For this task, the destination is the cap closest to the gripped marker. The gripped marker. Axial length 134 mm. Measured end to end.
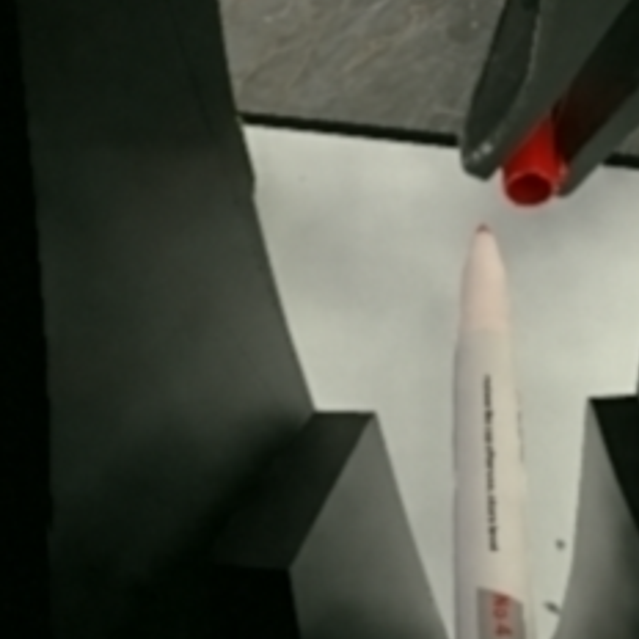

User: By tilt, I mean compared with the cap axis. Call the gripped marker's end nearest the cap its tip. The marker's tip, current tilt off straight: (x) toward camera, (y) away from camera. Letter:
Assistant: y
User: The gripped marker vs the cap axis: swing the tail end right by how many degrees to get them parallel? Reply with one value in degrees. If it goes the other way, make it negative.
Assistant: -0.2
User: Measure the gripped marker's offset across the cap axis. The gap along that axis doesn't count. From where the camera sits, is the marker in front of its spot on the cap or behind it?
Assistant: behind
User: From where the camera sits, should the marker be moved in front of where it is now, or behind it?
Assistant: in front
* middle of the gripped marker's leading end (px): (482, 226)
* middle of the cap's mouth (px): (529, 189)
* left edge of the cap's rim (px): (506, 190)
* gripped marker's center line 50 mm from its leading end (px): (487, 435)
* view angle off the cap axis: 46.2 deg
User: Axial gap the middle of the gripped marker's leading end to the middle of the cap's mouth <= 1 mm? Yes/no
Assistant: no
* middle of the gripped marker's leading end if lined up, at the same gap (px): (531, 217)
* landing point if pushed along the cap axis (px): (482, 198)
